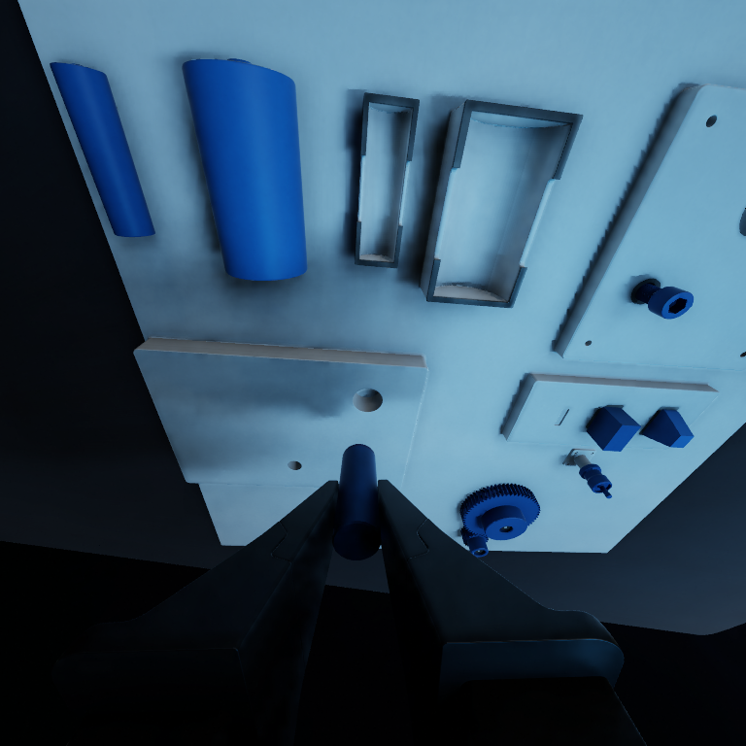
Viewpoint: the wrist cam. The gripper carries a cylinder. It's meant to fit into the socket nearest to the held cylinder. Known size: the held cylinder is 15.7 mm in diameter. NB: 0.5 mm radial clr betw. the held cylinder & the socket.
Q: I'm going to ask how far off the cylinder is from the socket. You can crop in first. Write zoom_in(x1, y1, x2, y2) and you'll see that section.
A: zoom_in(240, 300, 540, 600)
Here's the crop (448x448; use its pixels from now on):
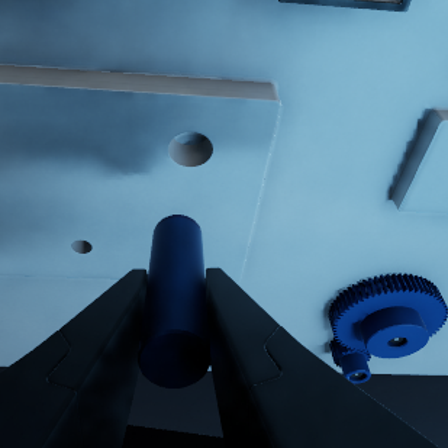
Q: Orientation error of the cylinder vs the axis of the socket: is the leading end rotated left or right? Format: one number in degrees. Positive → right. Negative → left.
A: 0
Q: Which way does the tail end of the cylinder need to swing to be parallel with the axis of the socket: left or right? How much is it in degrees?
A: 0 deg
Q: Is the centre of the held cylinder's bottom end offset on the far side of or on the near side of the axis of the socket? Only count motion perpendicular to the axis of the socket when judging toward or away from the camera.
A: far side
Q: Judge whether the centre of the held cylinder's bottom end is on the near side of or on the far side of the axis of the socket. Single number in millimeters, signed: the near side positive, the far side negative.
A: -6.5
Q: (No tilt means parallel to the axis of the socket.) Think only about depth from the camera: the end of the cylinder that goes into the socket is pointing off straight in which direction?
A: Away from the camera
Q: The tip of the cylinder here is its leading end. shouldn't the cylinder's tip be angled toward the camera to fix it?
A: yes
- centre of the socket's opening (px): (190, 150)
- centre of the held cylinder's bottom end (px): (177, 235)
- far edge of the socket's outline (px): (190, 167)
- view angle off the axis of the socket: 39 deg
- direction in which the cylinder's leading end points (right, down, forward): [-0.03, -0.27, 0.96]
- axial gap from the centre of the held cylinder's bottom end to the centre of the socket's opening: 35.2 mm
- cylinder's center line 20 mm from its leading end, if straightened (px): (176, 291)
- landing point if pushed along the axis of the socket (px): (178, 163)
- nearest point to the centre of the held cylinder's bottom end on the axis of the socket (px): (191, 221)
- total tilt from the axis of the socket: 18 deg
